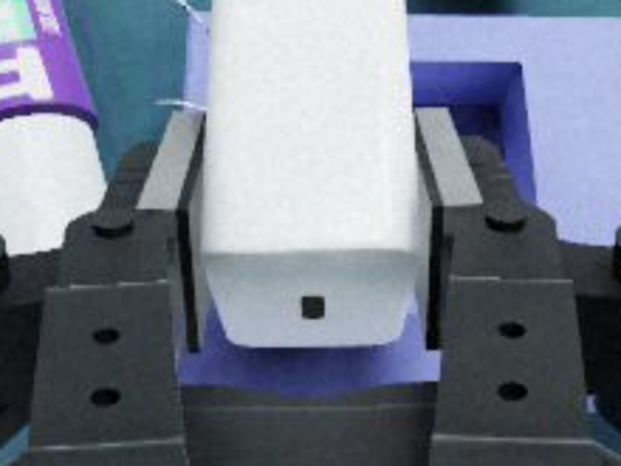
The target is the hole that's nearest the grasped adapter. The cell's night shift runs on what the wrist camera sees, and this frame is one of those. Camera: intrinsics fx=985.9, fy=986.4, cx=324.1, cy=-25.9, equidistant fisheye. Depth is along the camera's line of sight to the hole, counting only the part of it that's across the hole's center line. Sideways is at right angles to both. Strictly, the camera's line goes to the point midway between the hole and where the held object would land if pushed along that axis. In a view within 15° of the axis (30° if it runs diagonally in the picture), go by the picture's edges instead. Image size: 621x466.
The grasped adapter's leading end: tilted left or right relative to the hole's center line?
Right
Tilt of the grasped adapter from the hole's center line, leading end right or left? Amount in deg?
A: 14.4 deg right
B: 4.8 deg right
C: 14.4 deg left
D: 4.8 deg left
B
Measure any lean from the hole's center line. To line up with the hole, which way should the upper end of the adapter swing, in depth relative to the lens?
Toward the lens
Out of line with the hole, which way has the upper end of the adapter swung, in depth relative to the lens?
Away from the lens
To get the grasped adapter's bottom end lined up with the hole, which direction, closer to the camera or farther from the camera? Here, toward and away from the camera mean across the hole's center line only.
Farther
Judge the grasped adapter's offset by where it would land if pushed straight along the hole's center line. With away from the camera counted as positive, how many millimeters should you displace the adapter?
18.0 mm
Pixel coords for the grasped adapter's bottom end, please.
(312, 215)
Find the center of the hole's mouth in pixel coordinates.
(457, 181)
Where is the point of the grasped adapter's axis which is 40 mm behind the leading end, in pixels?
(309, 112)
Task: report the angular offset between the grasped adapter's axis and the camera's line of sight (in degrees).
22.2 deg
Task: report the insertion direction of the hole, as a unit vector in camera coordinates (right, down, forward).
[-0.06, 0.53, 0.85]
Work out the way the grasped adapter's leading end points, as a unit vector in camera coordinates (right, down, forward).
[0.00, 0.59, 0.81]
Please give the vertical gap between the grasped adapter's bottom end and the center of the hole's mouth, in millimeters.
4.8 mm
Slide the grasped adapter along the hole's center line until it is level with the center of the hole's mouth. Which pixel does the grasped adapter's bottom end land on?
(311, 222)
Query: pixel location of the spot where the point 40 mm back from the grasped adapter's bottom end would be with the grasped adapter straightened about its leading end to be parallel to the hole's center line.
(326, 131)
